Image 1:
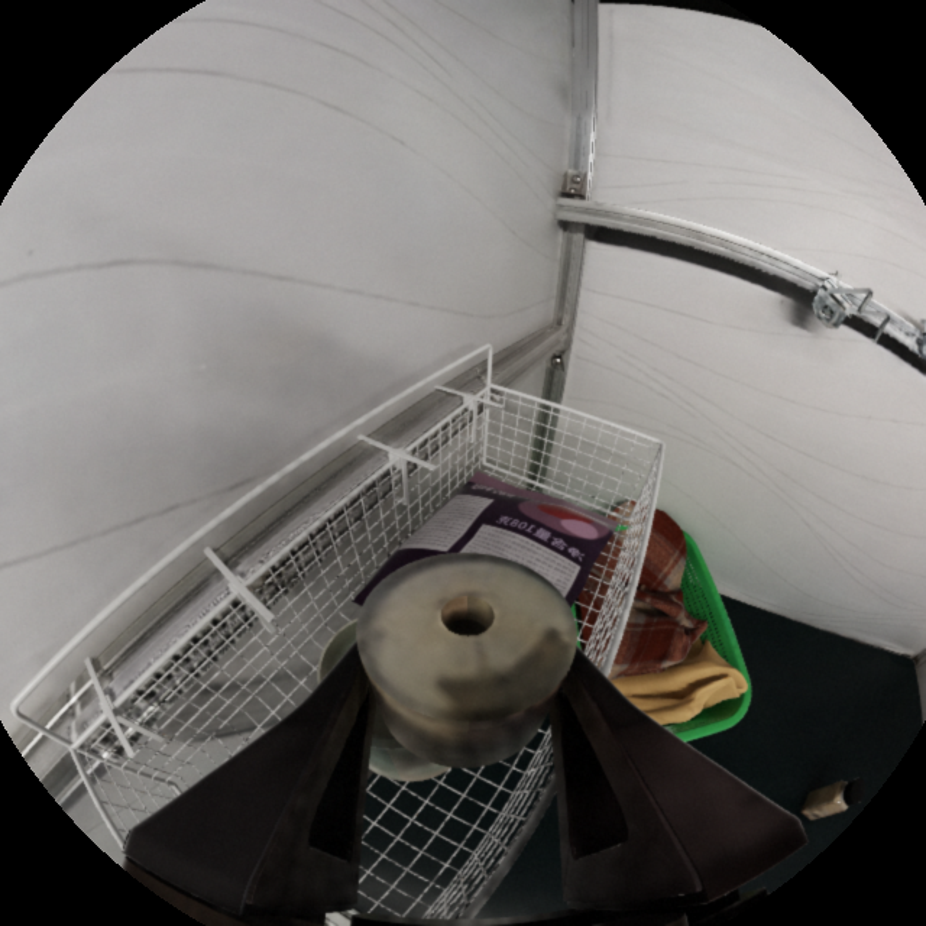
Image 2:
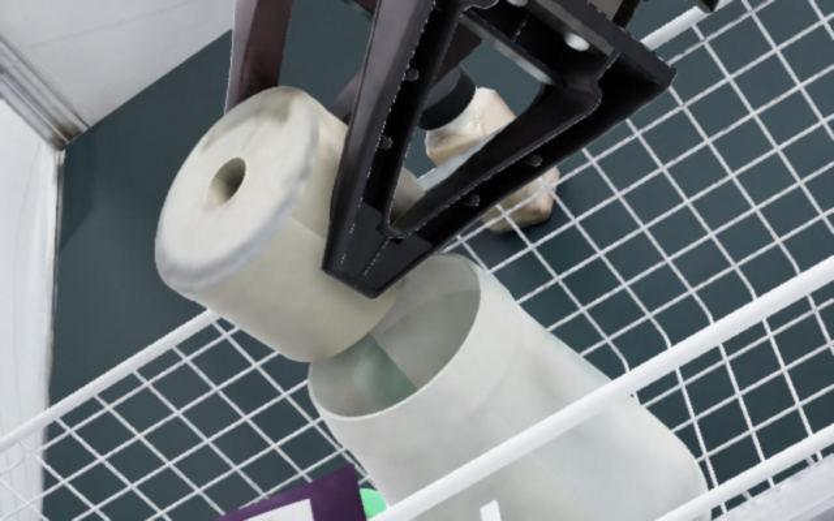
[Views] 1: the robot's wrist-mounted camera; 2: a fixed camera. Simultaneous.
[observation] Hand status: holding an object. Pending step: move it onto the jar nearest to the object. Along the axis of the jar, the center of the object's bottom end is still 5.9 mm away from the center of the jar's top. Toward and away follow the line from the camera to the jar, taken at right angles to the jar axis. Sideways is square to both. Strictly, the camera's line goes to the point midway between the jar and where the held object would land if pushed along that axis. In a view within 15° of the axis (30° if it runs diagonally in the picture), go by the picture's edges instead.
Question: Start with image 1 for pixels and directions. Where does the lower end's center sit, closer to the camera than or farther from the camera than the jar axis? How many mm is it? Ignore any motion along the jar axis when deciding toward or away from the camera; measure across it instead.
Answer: 13.2 mm closer
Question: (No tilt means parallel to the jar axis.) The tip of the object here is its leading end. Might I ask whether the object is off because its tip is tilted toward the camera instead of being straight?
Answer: Yes
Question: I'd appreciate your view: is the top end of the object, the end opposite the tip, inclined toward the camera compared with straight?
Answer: No
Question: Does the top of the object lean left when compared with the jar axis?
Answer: No
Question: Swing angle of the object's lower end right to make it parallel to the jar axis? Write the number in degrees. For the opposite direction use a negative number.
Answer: 3
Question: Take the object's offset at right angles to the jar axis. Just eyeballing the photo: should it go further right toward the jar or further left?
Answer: It should go further left.
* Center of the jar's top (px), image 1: (385, 671)
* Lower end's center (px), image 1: (463, 691)
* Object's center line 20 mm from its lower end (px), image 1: (465, 654)
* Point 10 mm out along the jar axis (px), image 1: (380, 660)
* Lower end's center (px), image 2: (344, 262)
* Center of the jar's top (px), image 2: (393, 333)
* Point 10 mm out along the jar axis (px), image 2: (367, 304)
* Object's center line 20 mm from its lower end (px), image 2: (280, 218)
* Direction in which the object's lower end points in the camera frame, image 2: [0.67, 0.47, 0.57]
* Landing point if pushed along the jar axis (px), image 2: (359, 278)
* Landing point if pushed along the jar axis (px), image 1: (463, 696)
